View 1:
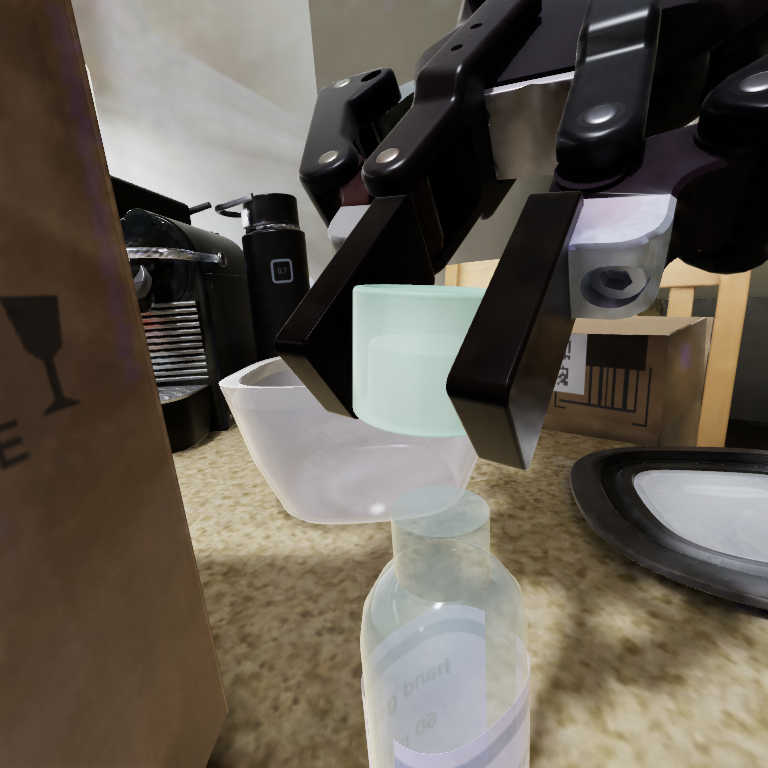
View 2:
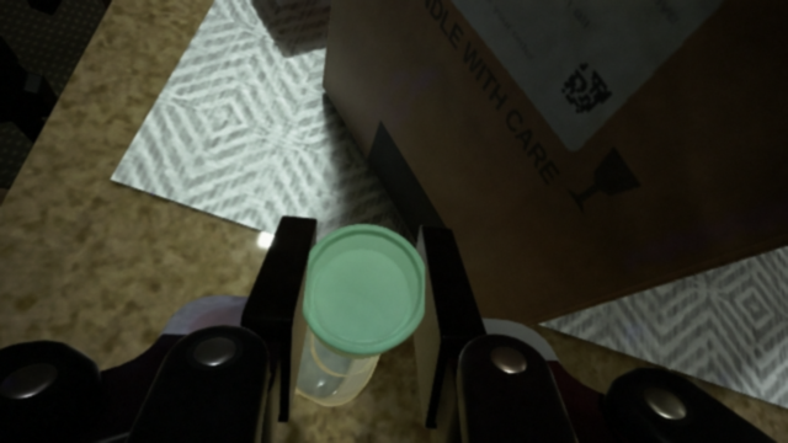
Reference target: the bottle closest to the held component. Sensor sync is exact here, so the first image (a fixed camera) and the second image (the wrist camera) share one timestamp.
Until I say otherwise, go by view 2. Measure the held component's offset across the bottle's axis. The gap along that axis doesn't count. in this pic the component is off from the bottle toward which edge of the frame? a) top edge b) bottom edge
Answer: a
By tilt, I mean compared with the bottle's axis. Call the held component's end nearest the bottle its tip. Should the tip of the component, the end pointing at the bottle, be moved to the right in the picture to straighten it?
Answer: No
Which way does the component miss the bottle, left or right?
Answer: left
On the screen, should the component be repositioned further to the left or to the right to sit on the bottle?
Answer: It should be repositioned further to the right.
